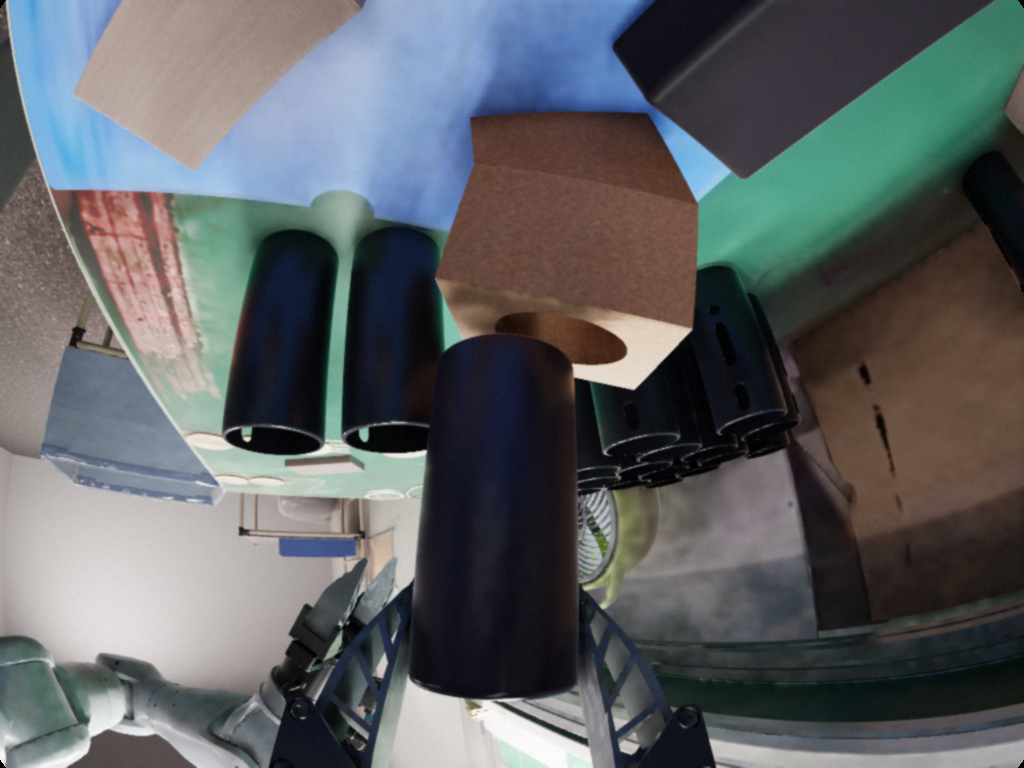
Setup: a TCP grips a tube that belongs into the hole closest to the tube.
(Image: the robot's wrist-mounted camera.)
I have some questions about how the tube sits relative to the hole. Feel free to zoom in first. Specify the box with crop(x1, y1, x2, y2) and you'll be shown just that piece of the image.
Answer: crop(120, 158, 730, 768)
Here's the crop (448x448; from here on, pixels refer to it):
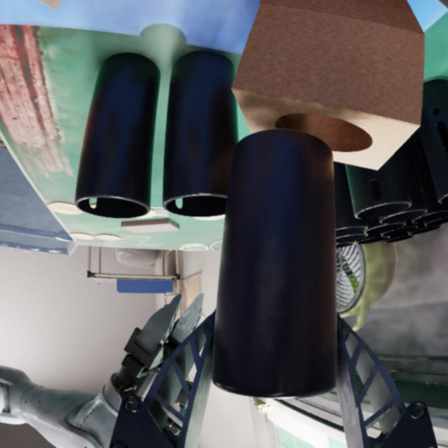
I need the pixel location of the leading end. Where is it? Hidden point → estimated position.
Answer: [282, 157]
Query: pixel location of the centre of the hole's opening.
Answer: [323, 134]
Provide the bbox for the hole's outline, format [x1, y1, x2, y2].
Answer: [275, 113, 372, 151]
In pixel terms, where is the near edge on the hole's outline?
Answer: [330, 116]
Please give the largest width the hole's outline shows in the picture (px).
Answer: 99 px
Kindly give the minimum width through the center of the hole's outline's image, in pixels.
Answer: 34 px
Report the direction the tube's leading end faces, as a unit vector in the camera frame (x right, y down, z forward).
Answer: [0.03, -0.87, 0.49]
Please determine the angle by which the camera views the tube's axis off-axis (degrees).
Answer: 59°
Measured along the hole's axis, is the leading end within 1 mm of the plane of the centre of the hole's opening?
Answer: No
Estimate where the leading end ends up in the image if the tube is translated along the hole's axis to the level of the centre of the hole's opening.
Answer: [289, 128]
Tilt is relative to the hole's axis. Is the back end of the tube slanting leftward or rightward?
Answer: It slants rightward.
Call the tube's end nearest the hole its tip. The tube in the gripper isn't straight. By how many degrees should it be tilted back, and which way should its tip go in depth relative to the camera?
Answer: 17°, tip toward the camera
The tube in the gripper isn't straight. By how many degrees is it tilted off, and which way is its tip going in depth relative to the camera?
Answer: 17°, tip away from the camera
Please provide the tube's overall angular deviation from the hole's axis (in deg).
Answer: 19°
